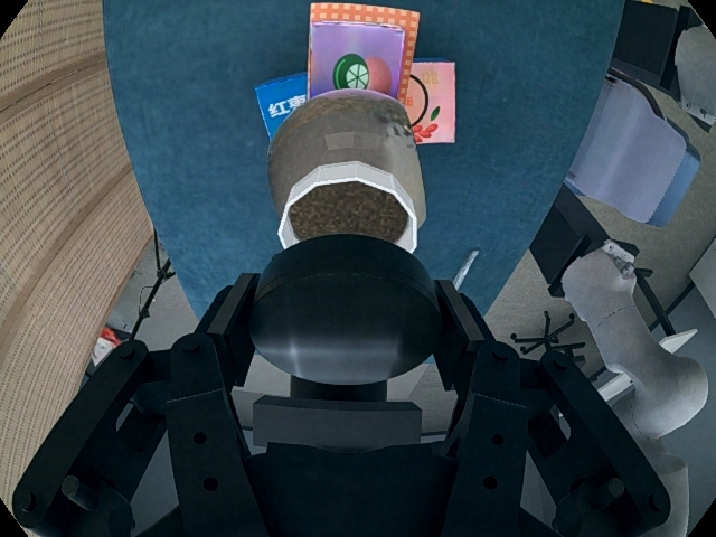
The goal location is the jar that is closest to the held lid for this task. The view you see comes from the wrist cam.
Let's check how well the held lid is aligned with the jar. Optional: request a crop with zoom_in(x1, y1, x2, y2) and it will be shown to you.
zoom_in(210, 120, 490, 400)
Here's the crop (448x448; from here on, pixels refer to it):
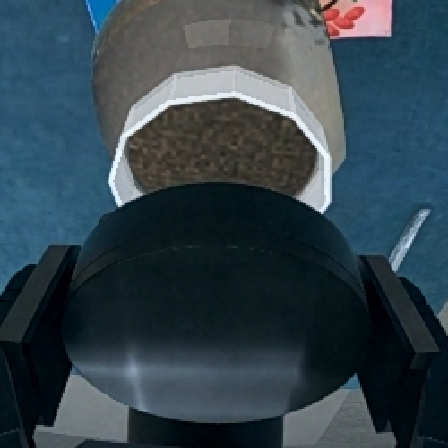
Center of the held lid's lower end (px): [216, 296]
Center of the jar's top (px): [220, 191]
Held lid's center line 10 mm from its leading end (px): [216, 331]
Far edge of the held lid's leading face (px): [215, 370]
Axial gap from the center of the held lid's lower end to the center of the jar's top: 28 mm
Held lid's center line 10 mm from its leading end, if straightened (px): [215, 333]
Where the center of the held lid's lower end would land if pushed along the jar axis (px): [219, 213]
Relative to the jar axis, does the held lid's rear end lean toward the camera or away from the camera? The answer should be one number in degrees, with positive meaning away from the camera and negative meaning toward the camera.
-4
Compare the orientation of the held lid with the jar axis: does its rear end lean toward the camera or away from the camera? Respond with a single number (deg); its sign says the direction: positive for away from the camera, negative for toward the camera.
-4
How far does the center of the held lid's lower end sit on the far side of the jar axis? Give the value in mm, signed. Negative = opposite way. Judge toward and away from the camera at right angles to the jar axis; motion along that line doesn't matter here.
8
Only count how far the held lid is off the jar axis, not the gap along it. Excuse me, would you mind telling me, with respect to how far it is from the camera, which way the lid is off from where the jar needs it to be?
Too far from the camera
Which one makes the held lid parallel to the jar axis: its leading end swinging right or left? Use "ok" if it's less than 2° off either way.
ok
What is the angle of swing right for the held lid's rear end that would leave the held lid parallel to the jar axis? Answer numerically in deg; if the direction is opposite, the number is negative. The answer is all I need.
-1
